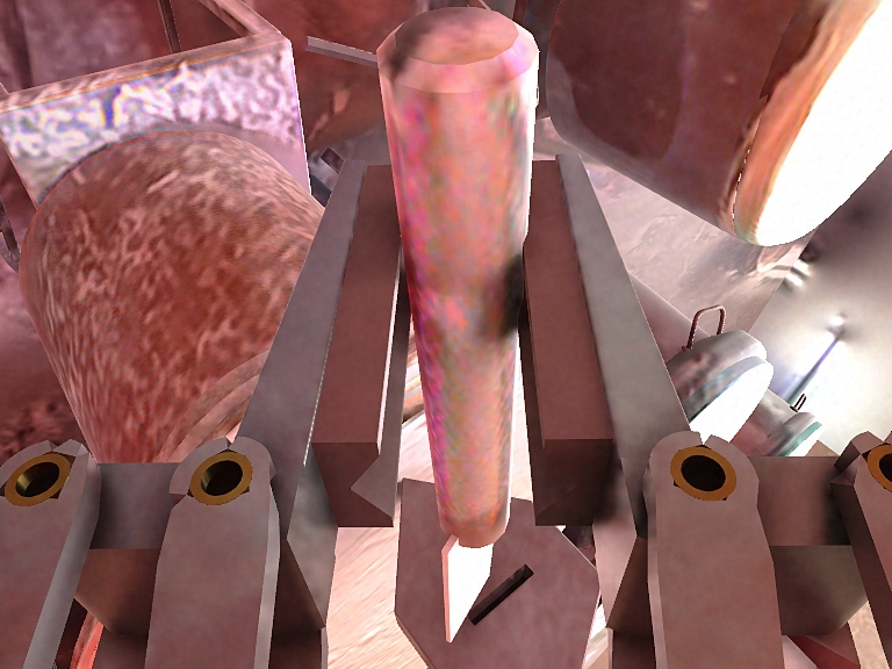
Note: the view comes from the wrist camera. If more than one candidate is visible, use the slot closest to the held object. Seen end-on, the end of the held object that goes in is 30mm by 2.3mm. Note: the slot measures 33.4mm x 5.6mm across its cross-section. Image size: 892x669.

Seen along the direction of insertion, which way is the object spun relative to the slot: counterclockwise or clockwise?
It's spun counterclockwise.
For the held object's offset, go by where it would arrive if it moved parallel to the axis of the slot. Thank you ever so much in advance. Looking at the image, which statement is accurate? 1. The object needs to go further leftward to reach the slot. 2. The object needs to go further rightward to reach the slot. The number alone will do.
2
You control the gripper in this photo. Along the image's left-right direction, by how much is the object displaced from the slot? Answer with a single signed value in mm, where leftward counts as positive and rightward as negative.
+13 mm
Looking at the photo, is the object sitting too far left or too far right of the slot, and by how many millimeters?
Too far left, 13 mm
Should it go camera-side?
No.
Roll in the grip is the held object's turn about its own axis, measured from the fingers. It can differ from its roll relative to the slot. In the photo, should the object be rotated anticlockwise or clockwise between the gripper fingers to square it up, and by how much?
It should be rotated 31° anticlockwise between the fingers.
